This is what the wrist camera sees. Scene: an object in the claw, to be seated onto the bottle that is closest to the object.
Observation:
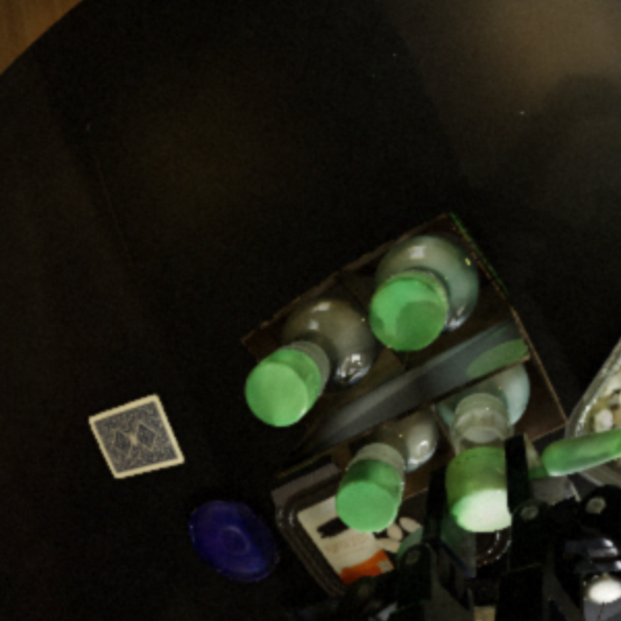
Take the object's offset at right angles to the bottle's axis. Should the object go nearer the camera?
Yes

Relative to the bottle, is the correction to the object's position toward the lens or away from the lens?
Toward the lens

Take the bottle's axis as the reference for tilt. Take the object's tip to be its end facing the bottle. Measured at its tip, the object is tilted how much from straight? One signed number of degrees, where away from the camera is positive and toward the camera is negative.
-22°

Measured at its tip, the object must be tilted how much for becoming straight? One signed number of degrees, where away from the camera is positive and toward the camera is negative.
+22°
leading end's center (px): [481, 470]
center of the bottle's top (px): [482, 450]
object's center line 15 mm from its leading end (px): [487, 505]
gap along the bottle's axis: 10.4 mm
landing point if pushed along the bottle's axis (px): [481, 457]
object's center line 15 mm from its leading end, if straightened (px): [482, 492]
